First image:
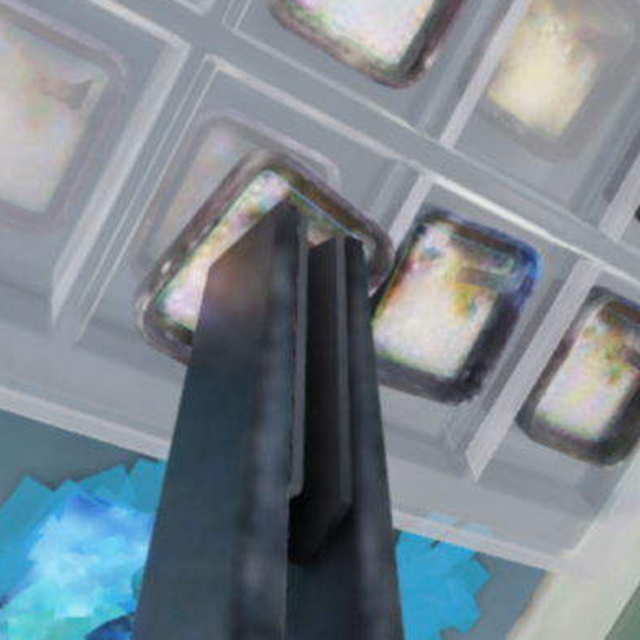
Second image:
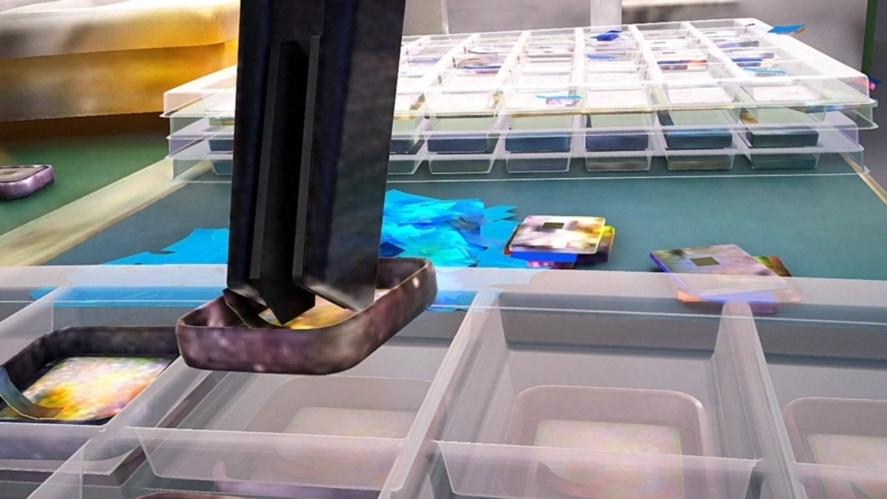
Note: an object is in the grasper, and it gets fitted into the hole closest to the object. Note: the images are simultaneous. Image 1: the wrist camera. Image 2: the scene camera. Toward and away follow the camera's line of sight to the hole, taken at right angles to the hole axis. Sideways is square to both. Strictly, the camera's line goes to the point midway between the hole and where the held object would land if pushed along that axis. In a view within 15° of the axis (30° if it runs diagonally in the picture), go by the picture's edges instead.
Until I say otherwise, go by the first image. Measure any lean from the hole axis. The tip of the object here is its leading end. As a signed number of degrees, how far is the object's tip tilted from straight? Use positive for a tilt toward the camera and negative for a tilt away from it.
+6°
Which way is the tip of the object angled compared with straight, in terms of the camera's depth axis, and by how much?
Toward the camera, 6°
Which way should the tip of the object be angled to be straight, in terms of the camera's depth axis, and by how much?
Away from the camera, 6°
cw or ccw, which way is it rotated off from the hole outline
cw
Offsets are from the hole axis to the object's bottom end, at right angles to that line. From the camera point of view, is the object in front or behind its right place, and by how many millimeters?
Behind, 3.0 mm
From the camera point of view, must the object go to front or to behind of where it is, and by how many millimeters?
To front, 3.0 mm
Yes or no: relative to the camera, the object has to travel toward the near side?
Yes
